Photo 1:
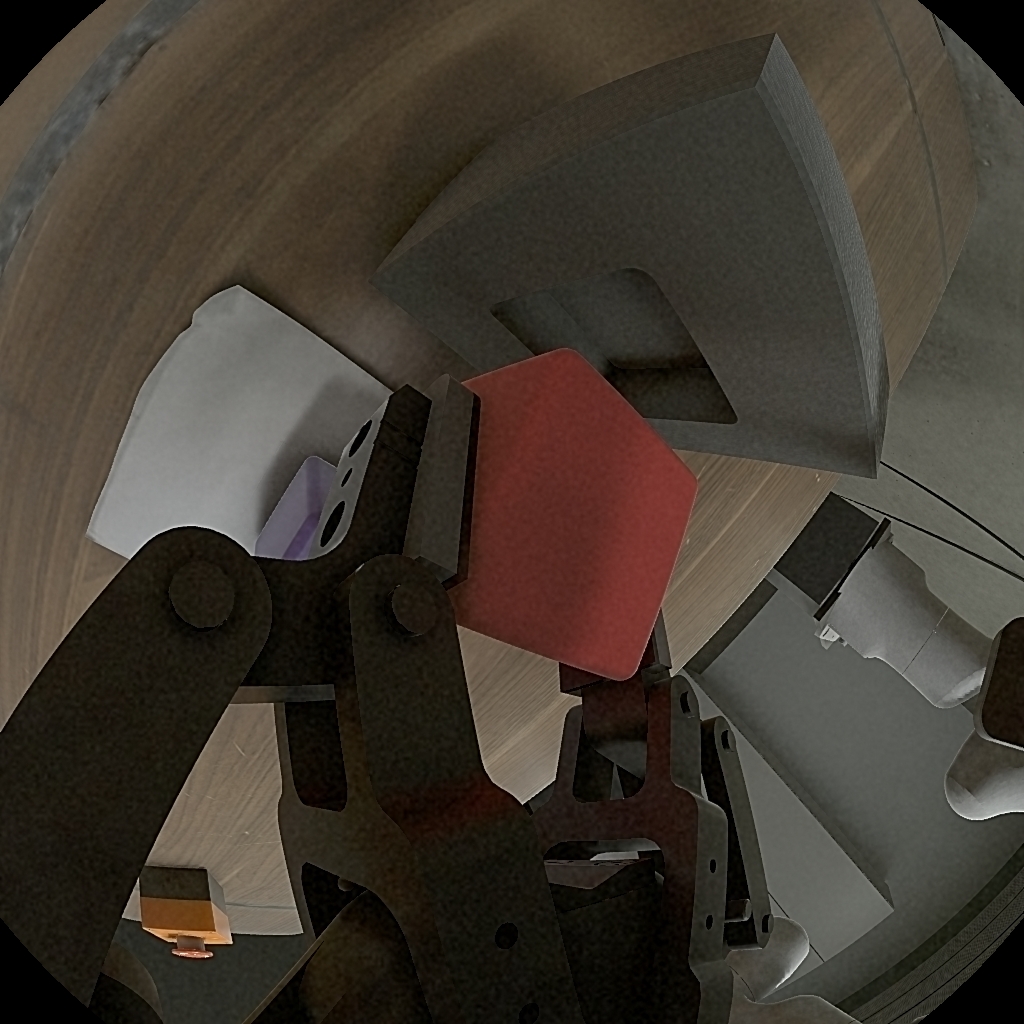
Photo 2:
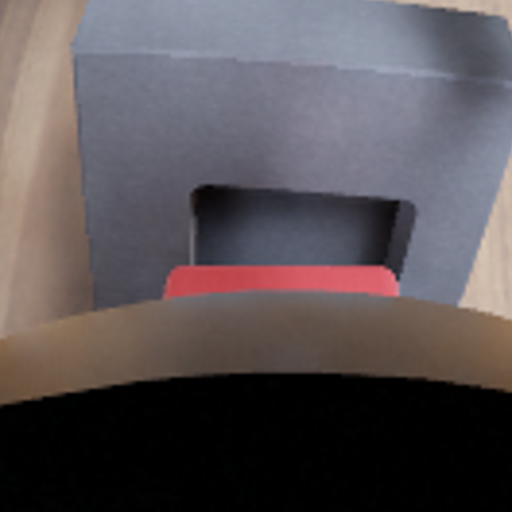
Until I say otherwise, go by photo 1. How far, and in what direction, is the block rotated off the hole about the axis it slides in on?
5 degrees counterclockwise
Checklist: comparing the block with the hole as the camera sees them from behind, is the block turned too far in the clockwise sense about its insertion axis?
No
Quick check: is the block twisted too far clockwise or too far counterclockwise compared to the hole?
counterclockwise
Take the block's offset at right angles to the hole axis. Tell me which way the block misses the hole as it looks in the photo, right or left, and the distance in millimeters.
Left, 2.2 millimeters
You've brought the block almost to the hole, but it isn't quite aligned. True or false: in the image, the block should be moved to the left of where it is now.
False
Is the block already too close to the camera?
Yes
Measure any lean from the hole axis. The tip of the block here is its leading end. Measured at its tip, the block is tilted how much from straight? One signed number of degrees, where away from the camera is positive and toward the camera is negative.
+5°
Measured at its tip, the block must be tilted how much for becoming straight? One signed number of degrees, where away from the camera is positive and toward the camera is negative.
-5°
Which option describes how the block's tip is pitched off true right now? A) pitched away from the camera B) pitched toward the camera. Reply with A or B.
A
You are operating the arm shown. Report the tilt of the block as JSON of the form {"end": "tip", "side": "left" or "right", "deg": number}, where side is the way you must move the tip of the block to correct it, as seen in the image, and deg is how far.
{"end": "tip", "side": "right", "deg": 4}
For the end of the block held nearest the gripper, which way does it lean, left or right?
right
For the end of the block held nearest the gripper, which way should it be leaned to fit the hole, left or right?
left
